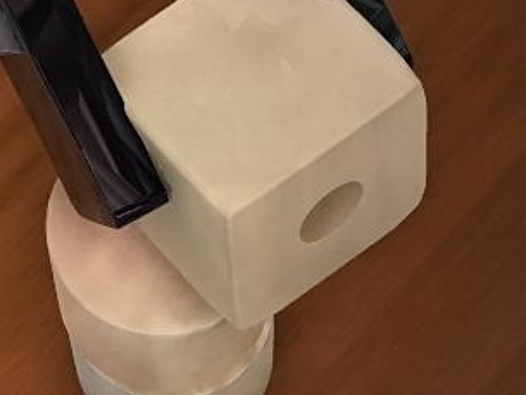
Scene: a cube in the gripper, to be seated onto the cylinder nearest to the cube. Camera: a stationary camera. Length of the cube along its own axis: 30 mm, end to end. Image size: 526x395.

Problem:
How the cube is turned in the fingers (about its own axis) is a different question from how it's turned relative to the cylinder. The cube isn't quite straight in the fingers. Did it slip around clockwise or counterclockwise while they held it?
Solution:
It slipped around counterclockwise, 7.4 degrees.

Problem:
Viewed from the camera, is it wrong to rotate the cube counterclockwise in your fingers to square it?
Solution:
Yes

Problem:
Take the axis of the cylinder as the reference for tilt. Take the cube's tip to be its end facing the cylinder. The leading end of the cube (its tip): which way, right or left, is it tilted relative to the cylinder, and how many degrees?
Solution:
Right, 3.7°

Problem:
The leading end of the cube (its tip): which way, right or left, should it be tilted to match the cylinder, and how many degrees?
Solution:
Left, 3.7°

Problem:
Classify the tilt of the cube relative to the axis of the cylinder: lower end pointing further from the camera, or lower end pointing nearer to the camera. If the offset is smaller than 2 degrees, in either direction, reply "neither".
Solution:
nearer

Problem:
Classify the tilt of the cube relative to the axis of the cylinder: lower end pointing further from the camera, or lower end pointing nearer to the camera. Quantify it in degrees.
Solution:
12.8 degrees nearer

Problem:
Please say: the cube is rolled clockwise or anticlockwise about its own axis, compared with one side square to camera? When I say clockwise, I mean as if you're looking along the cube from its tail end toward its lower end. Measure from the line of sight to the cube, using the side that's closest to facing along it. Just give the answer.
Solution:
anticlockwise

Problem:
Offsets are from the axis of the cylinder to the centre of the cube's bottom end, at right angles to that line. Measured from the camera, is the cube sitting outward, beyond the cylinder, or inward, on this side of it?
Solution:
Outward

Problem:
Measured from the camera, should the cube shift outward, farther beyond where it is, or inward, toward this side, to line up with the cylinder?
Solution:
Inward
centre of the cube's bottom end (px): x=264, y=198
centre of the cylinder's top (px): x=159, y=224
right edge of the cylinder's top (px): x=274, y=226
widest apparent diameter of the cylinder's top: 227 px
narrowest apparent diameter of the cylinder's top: 215 px
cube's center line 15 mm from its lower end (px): x=259, y=136
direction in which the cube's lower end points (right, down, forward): [0.10, 0.53, 0.84]
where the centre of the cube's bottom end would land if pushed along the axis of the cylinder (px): x=263, y=213
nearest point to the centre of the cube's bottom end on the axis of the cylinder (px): x=158, y=209
